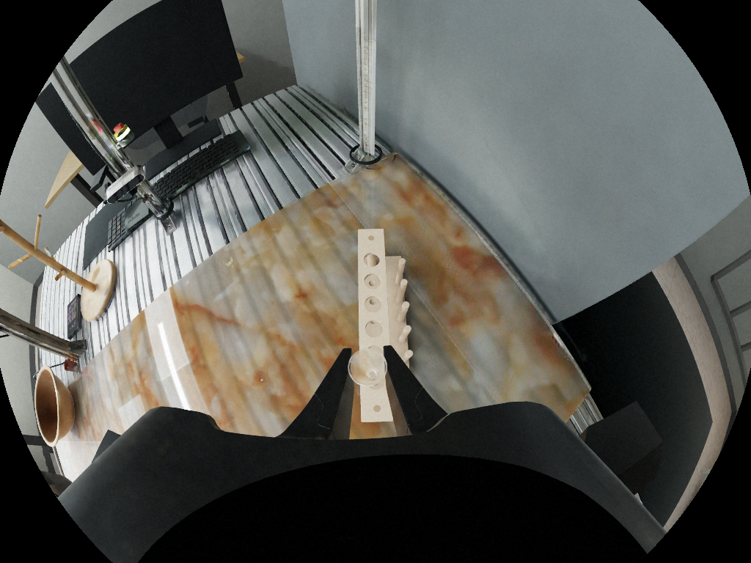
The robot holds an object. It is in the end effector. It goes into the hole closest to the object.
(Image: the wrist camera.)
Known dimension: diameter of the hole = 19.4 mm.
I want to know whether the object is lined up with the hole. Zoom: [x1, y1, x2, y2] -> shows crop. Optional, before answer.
[320, 330, 420, 430]
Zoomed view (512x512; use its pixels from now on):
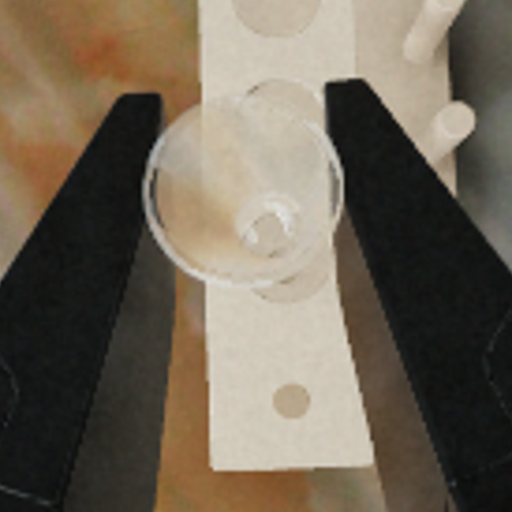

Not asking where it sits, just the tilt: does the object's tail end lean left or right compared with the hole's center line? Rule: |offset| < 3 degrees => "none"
none

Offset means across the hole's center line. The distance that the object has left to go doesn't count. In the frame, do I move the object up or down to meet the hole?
down

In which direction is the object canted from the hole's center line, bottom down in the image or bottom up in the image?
Up

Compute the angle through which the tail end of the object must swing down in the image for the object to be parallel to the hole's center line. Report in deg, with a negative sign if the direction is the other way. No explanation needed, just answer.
-2
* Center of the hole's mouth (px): [286, 256]
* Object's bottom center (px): [271, 225]
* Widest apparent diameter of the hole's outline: 94 px
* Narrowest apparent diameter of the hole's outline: 91 px
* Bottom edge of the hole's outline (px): [286, 302]
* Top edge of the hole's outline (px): [286, 210]
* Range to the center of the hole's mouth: 28.9 cm
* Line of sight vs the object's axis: 1 degree
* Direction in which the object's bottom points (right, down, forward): [0.00, 0.36, 0.93]

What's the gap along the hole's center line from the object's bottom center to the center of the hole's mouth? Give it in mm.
Hard to tell from nearly end-on: roughly 0 to 9 mm. A look from the side would settle it.
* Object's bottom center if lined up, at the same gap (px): [286, 256]
